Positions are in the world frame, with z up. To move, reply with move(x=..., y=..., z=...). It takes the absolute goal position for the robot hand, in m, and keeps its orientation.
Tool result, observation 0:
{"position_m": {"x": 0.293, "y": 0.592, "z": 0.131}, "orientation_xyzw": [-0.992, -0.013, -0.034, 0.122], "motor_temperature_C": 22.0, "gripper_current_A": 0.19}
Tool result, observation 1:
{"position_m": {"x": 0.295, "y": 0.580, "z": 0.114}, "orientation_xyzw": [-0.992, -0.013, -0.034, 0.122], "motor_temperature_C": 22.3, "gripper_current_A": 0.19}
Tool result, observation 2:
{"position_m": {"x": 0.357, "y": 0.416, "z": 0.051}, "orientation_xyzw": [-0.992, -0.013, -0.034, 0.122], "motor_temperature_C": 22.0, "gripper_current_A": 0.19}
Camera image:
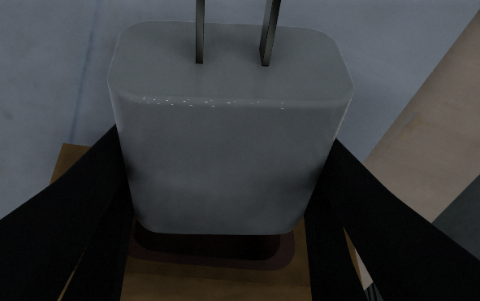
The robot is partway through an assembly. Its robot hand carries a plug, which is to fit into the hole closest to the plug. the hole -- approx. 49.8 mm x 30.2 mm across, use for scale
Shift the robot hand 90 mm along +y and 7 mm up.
move(x=0.357, y=0.506, z=0.058)

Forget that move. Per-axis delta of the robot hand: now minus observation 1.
{"x": 0.062, "y": -0.164, "z": -0.063}

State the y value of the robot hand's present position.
0.416
